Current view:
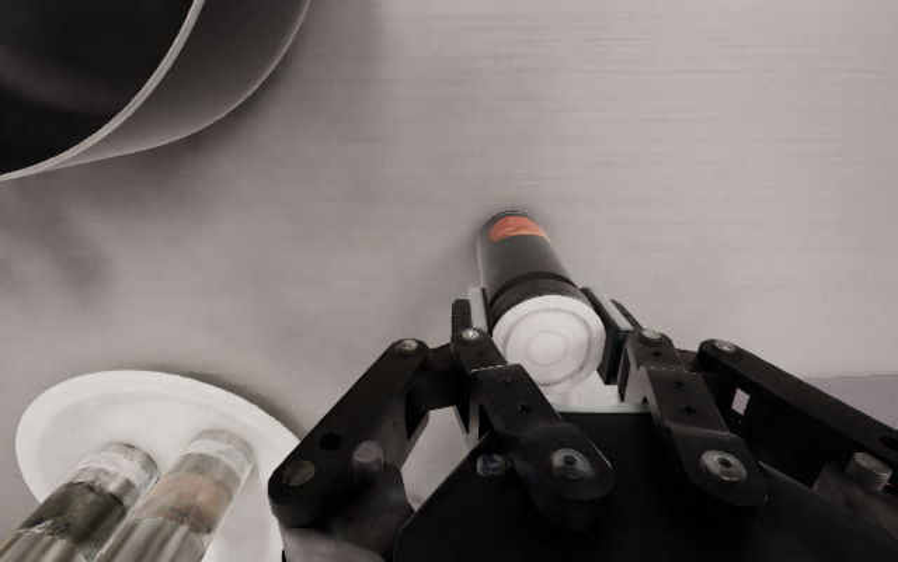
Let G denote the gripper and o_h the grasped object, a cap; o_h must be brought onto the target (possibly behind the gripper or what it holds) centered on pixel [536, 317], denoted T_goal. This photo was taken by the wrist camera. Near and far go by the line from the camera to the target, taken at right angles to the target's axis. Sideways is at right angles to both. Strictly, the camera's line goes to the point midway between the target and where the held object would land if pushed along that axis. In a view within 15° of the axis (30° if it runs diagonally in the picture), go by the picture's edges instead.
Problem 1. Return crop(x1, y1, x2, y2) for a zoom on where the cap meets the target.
crop(440, 240, 640, 440)
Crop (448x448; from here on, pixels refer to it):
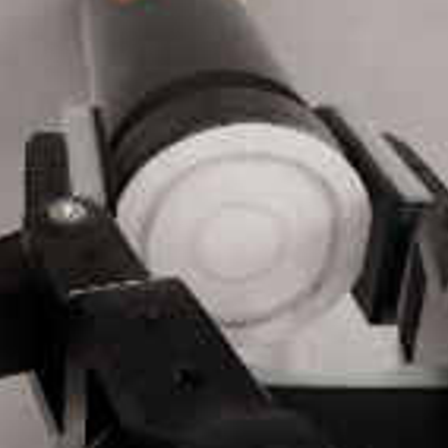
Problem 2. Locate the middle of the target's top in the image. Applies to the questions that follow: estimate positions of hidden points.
(215, 172)
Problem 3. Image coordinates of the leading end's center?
(221, 198)
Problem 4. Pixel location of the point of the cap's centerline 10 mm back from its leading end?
(234, 233)
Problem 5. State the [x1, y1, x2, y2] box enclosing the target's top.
[102, 69, 328, 265]
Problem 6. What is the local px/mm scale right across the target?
5.7
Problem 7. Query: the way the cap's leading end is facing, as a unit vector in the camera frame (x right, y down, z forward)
[0.00, -0.43, 0.91]
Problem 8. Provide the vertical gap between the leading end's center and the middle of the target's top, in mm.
13.9 mm
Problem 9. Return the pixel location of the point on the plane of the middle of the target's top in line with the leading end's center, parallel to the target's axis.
(207, 157)
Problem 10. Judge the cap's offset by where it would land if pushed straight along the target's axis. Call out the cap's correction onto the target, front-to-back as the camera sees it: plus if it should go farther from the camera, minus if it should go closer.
+3.6 mm
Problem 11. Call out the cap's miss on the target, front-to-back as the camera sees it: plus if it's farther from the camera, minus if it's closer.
-3.6 mm
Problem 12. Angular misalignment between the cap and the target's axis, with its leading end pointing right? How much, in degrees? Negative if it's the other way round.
-1
